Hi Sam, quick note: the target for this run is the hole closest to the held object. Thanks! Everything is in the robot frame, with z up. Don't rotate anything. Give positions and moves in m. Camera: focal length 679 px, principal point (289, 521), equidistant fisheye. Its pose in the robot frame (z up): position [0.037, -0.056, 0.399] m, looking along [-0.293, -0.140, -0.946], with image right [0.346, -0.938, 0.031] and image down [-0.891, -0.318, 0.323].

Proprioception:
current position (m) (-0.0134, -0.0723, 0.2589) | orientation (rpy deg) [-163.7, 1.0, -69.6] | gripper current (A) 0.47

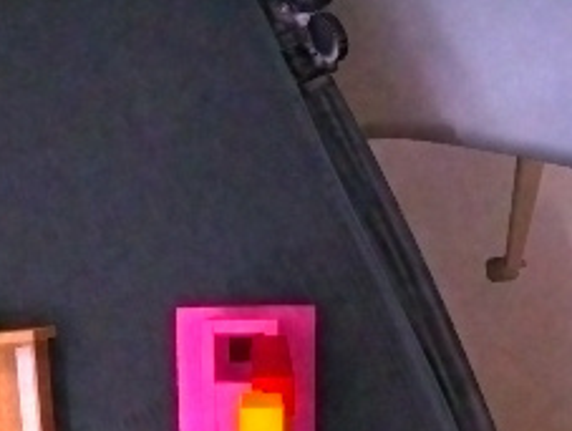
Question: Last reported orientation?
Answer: [-163.7, 1.0, -69.6]
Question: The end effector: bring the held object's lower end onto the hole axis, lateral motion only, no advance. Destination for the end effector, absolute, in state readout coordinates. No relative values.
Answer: (-0.0205, -0.0610, 0.2589)
